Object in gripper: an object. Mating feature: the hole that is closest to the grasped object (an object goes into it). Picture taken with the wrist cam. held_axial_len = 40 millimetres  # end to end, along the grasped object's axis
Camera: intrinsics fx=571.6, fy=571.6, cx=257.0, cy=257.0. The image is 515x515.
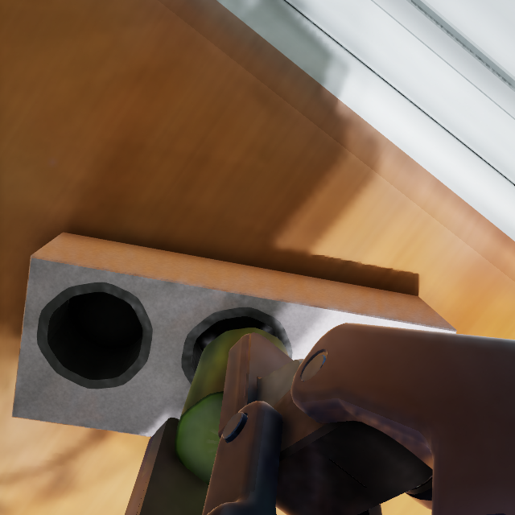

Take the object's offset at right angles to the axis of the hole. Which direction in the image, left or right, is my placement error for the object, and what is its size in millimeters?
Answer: Right, 1.9 mm

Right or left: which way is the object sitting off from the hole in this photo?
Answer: right

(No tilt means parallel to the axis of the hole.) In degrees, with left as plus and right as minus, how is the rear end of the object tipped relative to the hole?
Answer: +6°

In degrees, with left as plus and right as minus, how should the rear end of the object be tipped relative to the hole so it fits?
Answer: -6°

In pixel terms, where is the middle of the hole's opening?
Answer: [238, 359]

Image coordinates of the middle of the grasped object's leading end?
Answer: [245, 371]

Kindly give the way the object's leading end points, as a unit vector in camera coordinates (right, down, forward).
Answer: [0.03, -0.22, 0.98]

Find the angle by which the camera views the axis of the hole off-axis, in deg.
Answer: 24

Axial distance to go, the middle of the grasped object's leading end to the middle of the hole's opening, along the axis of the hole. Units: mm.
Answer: 8.8 mm

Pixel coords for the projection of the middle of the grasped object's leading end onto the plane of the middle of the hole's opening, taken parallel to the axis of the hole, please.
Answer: [244, 359]

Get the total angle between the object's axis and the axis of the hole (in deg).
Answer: 6
